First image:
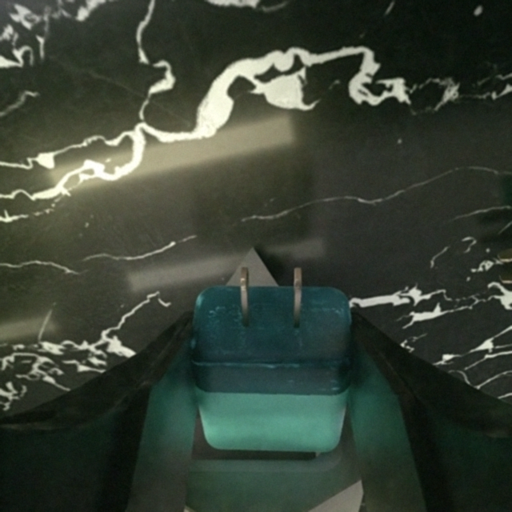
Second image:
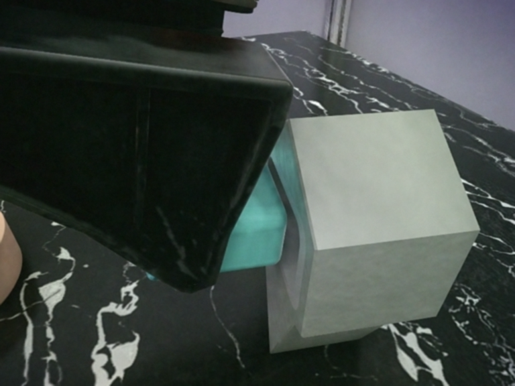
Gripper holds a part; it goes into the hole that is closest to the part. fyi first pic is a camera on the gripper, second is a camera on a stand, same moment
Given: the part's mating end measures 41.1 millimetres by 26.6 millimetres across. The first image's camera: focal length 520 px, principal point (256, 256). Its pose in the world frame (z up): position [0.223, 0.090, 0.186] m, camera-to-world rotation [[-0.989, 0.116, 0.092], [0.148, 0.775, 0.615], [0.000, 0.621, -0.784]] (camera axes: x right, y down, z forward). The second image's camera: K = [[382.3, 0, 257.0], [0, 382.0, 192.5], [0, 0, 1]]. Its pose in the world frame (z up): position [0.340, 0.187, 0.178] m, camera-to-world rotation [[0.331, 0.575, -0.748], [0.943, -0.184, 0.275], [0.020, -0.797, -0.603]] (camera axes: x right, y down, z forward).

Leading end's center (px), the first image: (272, 416)
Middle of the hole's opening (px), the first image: (249, 414)
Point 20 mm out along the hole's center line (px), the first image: (249, 373)
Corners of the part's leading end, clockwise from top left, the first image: (214, 382), (332, 384), (338, 455), (206, 451)
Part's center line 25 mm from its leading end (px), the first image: (272, 367)
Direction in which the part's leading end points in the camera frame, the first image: [0.03, 0.75, 0.66]
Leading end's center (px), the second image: (271, 204)
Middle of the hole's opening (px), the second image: (280, 220)
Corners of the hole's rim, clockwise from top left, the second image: (268, 149), (301, 231), (293, 299), (265, 212)
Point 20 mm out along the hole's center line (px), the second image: (223, 226)
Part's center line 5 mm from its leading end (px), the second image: (258, 205)
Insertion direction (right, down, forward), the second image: [0.98, -0.10, 0.16]
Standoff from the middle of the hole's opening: 1.5 mm
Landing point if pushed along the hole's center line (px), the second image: (275, 204)
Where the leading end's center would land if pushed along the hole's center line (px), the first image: (272, 419)
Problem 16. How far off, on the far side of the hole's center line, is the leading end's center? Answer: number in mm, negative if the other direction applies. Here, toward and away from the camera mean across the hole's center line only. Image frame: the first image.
-1.5
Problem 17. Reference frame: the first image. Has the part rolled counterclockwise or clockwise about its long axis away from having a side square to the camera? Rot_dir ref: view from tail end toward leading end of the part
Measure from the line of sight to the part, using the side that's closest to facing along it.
Clockwise
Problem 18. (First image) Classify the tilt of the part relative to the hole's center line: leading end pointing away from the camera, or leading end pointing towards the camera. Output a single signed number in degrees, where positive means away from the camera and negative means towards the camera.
3
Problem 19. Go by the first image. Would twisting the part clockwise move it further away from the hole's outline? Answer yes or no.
Yes
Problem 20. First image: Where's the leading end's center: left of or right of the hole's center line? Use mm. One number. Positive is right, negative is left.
7.2
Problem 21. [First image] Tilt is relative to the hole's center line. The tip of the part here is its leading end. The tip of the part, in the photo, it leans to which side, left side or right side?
right
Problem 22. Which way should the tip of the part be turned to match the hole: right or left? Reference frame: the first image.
Left
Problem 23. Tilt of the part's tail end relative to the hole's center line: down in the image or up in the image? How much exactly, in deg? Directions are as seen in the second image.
1 degree up
